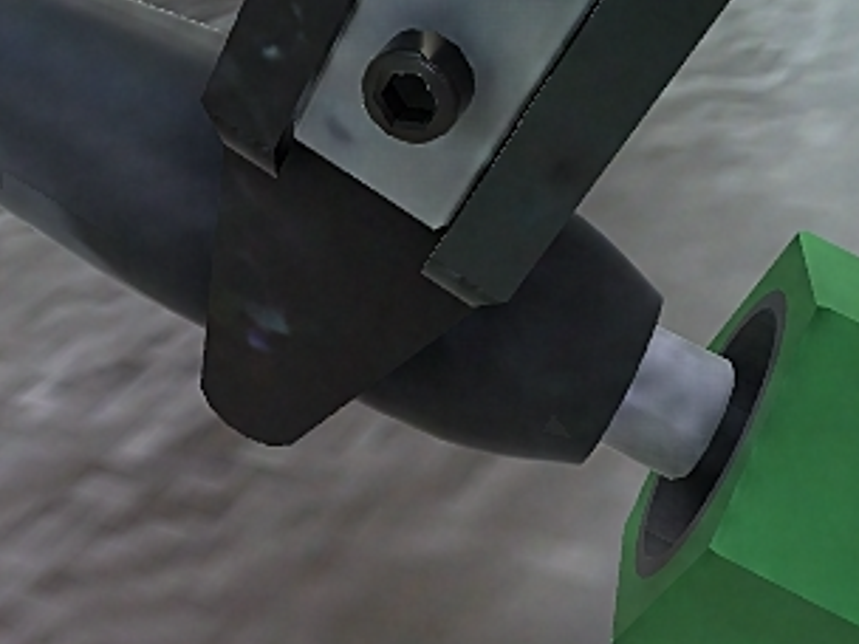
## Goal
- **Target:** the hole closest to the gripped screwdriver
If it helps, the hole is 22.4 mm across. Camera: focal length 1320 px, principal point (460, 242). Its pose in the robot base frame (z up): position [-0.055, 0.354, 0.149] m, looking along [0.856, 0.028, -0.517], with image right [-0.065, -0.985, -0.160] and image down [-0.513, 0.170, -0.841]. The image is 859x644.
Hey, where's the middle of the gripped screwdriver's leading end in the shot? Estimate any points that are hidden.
(706, 422)
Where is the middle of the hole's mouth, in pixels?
(707, 431)
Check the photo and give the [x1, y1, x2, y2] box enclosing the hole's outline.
[643, 307, 776, 558]
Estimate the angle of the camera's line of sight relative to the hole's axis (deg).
78°
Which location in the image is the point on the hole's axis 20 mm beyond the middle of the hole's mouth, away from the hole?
(487, 321)
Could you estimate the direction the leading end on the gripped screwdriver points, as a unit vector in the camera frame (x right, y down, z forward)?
[0.90, 0.44, -0.03]
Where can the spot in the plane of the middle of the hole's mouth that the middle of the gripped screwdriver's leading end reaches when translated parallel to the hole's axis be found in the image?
(719, 429)
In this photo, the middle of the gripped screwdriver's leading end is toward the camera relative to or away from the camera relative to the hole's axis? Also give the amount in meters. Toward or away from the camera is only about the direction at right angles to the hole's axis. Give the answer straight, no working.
toward, 0.004 m
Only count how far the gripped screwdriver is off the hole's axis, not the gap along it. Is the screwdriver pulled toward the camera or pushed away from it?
pulled
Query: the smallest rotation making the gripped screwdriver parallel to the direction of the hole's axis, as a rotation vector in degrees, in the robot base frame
[0, 0, 0]
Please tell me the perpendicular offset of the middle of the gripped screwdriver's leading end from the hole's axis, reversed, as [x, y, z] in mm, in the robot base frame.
[3.0, 0.5, -2.6]
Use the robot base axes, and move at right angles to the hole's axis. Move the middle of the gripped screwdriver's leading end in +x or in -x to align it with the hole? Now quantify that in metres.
+x, 0.003 m
